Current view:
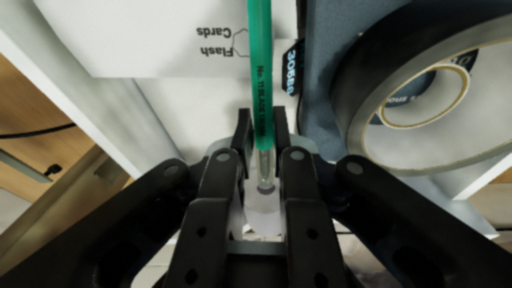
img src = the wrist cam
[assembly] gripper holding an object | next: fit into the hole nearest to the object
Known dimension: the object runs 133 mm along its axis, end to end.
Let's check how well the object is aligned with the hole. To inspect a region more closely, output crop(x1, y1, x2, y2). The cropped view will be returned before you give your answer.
crop(200, 130, 300, 230)
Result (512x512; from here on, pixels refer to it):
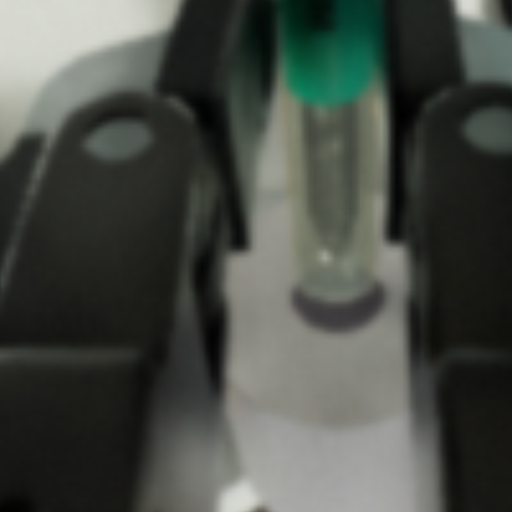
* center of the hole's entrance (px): [338, 296]
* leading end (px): [336, 291]
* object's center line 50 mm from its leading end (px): [328, 45]
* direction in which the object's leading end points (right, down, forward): [0.06, 0.79, 0.62]
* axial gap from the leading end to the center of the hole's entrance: 4.6 mm
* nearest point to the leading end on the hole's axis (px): [337, 280]
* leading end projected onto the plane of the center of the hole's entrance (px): [337, 306]

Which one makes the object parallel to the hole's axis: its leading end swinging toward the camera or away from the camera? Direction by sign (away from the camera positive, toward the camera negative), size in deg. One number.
4.6

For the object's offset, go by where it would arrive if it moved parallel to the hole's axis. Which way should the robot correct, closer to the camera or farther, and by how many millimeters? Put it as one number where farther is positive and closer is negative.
+2.0 mm

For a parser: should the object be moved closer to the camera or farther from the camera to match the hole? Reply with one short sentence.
It should be moved farther from the camera.

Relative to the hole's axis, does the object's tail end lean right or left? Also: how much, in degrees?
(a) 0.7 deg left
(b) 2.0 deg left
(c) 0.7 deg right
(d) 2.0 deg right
d

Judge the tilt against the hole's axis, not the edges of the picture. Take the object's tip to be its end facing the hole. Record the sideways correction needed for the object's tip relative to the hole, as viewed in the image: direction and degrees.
Right, 2.0°

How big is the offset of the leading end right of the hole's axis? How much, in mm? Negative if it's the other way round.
-0.3
